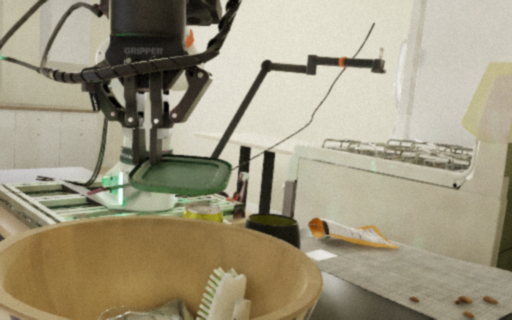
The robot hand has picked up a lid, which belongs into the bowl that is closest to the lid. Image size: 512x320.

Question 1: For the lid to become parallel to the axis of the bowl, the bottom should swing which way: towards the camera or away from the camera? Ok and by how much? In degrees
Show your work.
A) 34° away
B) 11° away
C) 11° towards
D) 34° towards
If it were straight, the lid would be seen about 80° from end-on
It's seen about 69° from end-on
Its top leans 80 - 69 = 11° towards the camera, so its bottom points away from the camera
=> C
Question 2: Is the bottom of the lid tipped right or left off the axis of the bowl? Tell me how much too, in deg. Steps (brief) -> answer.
Bottom at (182, 176)
10 mm back along its center line: (182, 166)
If it were straight, that would be at (183, 166)
The difference has a component of 0.5 px left
At about 1.02 px/mm, that's 0.5 / 1.02 = 0.5 mm
Its top leans asin(0.5 / 10) = 3° that way, so its bottom points right
=> 3° right
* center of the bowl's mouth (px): (164, 257)
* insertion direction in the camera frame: [-0.09, 0.99, 0.13]
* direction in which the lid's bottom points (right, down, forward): [-0.06, 0.95, 0.31]
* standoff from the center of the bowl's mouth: 77.8 mm
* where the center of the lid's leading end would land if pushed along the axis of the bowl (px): (176, 251)
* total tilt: 11°
